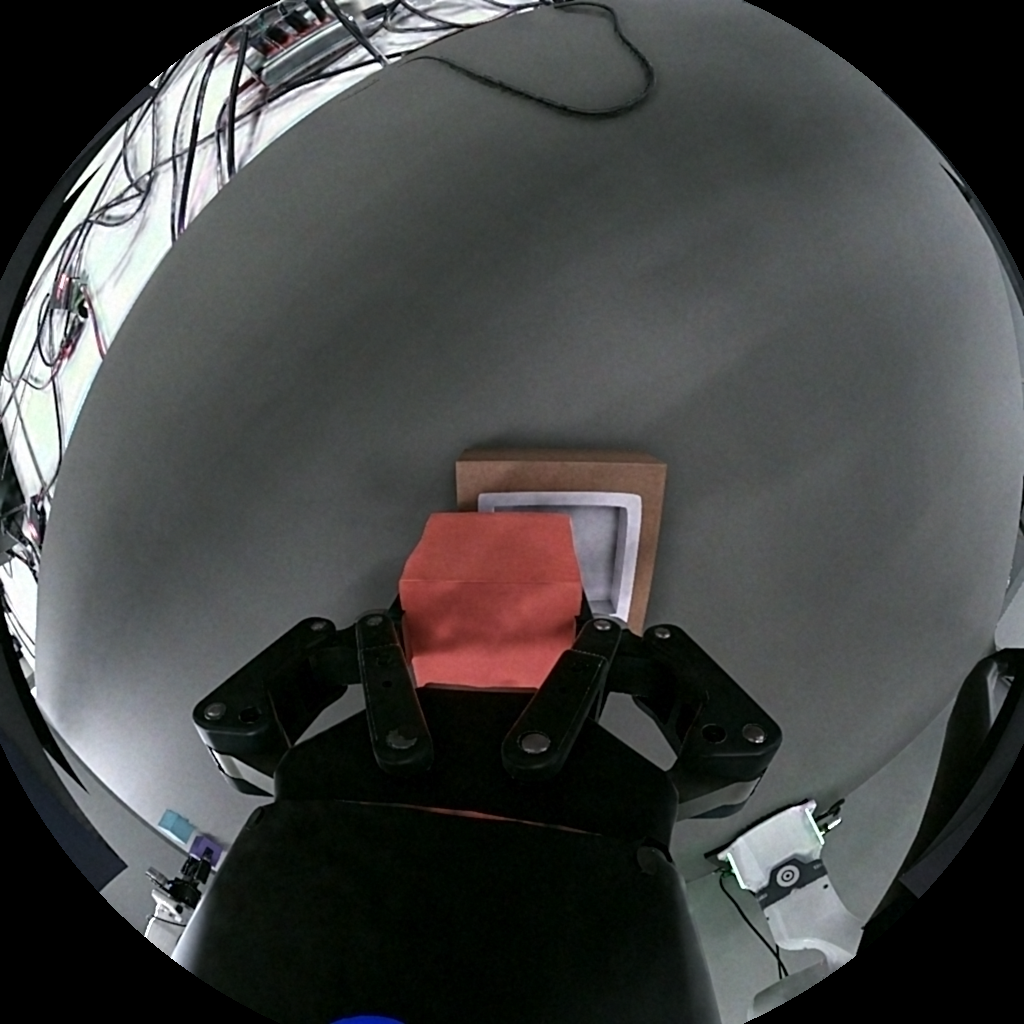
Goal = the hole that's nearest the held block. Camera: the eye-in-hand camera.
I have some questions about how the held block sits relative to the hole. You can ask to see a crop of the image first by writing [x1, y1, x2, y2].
[340, 380, 710, 750]
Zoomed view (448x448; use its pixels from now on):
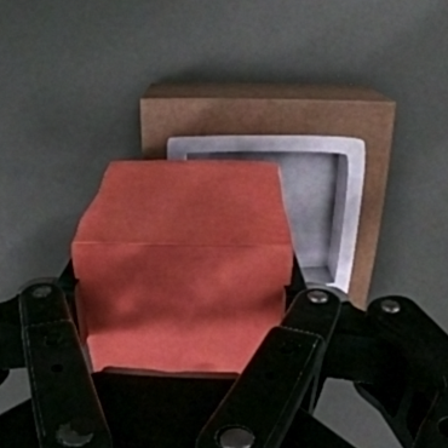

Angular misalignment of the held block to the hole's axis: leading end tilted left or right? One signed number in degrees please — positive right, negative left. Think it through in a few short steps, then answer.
Leading end at (195, 231)
50 mm back along its center line: (190, 311)
If it were straight, that would be at (192, 306)
The difference has a component of 3.0 px left
At about 3.29 px/mm, that's 3.0 / 3.29 = 0.9 mm
Its tail end leans asin(0.9 / 50) = 1° that way, so its leading end points right
So: +1

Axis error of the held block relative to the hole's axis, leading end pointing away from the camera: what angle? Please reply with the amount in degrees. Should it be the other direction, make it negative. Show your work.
If it were straight, the held block would be seen about 27° from end-on
It's seen about 30° from end-on
Its tail end leans 30 - 27 = 3° away from the camera, so its leading end points towards the camera
So: -3
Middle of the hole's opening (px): (265, 223)
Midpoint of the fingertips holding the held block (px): (190, 264)
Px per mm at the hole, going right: 2.4
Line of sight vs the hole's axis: 27 degrees
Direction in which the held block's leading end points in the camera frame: [0.01, -0.36, 0.93]
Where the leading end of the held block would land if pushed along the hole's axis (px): (196, 224)
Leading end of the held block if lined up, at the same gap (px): (267, 229)
